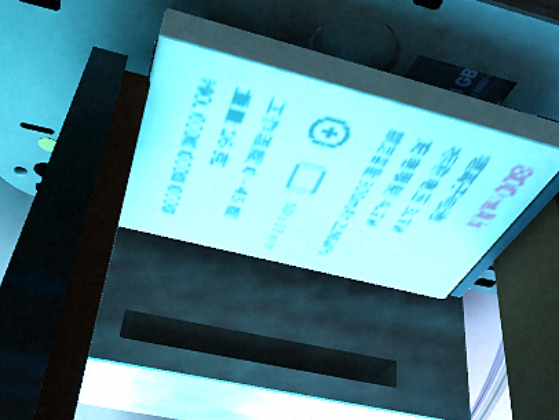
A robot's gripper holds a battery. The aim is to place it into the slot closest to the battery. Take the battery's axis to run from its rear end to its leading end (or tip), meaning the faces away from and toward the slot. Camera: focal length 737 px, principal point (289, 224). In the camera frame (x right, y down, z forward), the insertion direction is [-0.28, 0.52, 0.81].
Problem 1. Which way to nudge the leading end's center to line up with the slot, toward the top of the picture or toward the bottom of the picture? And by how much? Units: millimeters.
Down, 0.1 mm

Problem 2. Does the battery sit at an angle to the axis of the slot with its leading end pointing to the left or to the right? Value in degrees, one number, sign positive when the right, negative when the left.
-2

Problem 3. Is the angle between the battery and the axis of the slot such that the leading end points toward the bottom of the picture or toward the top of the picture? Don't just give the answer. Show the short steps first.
Leading end at (294, 254)
30 mm back along its center line: (377, 105)
If it were straight, that would be at (372, 123)
The difference has a component of 20.5 px toward the top of the picture
At about 6.78 px/mm, that's 20.5 / 6.78 = 3.0 mm
Its rear end leans asin(3.0 / 30) = 6° that way, so its leading end points toward the bottom of the picture
Answer: Down

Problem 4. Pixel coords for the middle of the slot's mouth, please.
(264, 349)

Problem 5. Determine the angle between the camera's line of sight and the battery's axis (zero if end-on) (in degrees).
40°

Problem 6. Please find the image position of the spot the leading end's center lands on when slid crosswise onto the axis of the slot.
(324, 259)

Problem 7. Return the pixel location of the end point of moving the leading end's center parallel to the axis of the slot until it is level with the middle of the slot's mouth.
(240, 346)
